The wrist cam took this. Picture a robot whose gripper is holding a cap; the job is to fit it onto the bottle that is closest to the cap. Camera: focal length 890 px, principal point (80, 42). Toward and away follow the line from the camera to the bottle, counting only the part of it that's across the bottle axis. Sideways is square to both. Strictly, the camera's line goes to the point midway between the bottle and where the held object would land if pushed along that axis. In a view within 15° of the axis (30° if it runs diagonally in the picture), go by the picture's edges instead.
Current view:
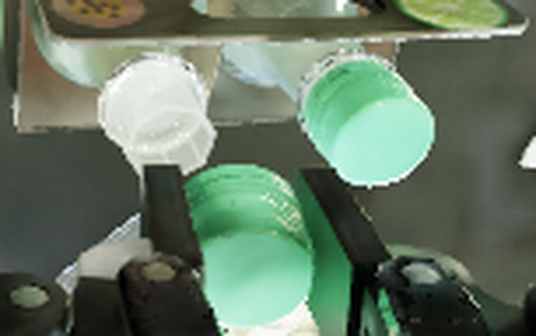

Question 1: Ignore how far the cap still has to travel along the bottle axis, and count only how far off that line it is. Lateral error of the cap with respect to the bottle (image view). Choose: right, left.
Right
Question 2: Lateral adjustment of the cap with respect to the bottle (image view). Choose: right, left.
Left
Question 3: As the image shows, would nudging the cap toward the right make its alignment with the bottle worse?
Yes
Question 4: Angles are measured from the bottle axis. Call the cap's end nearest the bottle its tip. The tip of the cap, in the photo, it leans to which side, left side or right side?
right
